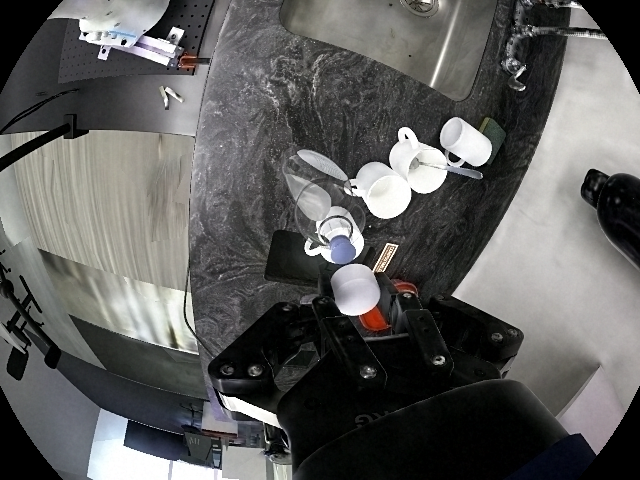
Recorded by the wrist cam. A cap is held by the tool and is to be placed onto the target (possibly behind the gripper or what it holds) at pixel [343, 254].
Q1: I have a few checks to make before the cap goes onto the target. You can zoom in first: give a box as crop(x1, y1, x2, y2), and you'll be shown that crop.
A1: crop(310, 210, 410, 310)
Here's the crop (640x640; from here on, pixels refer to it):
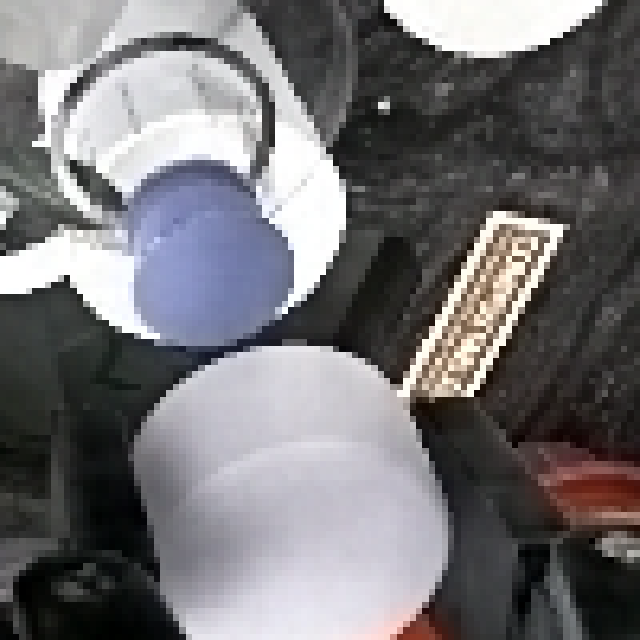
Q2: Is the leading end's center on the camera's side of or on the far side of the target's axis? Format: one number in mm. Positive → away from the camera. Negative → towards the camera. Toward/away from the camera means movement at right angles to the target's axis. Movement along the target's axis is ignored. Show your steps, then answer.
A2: Leading end at (272, 465), target at (215, 284)
Gap along the axis ≈ 28.0 mm
Pushed straight on, it lands at (222, 308)
Its miss has a component of 25.0 px away from the camera
Scale that way ≈ 6.3 px/mm
Offset = 25.0 / 6.3 = 4.0 mm
Answer: +4.0
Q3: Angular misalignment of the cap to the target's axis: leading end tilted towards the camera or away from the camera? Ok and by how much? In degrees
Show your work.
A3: If it were straight, the cap would be seen about 46° from end-on
It's seen about 39° from end-on
Its back end leans 46 - 39 = 7° towards the camera, so its leading end points away from the camera
Answer: 7° away
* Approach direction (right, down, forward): [-0.12, -0.55, 0.82]
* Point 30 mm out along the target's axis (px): (270, 453)
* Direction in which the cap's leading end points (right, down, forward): [-0.08, -0.46, 0.89]
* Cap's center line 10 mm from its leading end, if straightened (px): (293, 531)
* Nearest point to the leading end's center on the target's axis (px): (266, 440)
